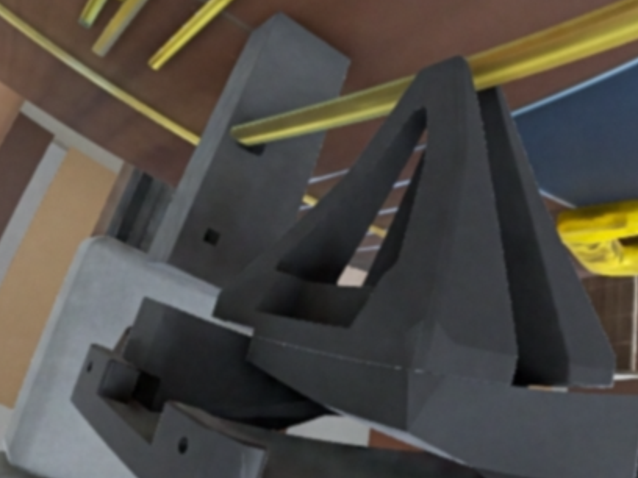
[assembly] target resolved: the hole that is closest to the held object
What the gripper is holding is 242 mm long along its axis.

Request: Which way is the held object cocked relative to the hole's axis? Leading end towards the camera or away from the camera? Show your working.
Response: Leading end at (240, 136)
50 mm back along its center line: (307, 120)
If it were straight, that would be at (304, 105)
The difference has a component of 3.2 px towards the camera
At about 2.4 px/mm, that's 3.2 / 2.4 = 1.3 mm
Its tail end leans asin(1.3 / 50) = 1° that way, so its leading end points away from the camera
Answer: Away
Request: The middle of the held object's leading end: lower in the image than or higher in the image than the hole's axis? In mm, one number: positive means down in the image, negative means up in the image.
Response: -4.3
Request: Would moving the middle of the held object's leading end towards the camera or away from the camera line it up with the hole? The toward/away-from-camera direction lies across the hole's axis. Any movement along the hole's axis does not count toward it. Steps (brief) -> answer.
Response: Leading end at (240, 136), hole at (250, 143)
Gap along the axis ≈ 1.6 mm
Pushed straight in, it lands at (239, 136)
Its miss has a component of 7.3 px towards the camera
Scale that way ≈ 2.11 px/mm
Offset = 7.3 / 2.11 = 3.5 mm
Answer: Away
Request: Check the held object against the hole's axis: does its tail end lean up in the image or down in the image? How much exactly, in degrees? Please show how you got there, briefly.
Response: Leading end at (240, 136)
50 mm back along its center line: (307, 120)
If it were straight, that would be at (304, 105)
The difference has a component of 15.1 px down in the image
At about 2.95 px/mm, that's 15.1 / 2.95 = 5.1 mm
Its tail end leans asin(5.1 / 50) = 6° that way, so its leading end points up in the image
Answer: 6 degrees down
